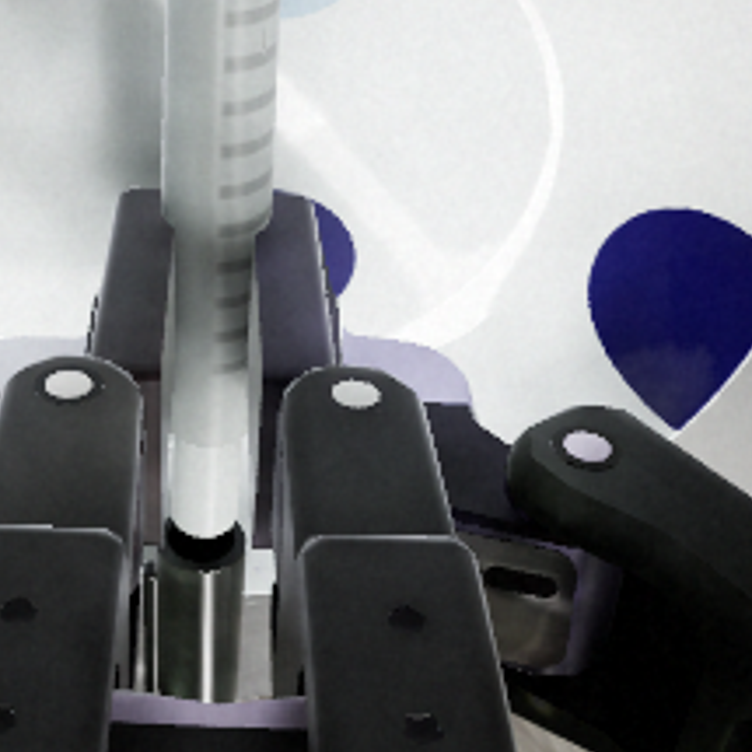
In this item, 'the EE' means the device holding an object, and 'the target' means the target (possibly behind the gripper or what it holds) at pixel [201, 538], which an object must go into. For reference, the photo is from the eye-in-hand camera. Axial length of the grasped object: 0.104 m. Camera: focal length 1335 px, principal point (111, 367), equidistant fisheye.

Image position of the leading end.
(204, 511)
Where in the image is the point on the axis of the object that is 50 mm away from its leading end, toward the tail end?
(216, 198)
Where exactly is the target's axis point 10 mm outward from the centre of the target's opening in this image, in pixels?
(203, 483)
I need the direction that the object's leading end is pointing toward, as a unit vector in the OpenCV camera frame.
[0.02, 0.73, 0.68]
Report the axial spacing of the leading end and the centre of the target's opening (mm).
5.0 mm
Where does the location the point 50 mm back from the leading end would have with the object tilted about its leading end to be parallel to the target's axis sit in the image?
(215, 174)
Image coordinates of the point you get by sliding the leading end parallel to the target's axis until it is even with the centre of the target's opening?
(203, 539)
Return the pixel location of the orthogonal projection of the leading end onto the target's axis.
(202, 511)
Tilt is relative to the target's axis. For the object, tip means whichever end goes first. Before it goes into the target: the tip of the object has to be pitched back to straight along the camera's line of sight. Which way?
Toward the lens
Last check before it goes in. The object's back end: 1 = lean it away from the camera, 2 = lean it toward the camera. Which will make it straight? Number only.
1
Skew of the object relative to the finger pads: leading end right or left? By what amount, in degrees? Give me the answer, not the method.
Left, 0.2 degrees
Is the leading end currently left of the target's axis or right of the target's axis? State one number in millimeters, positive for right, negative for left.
0.3
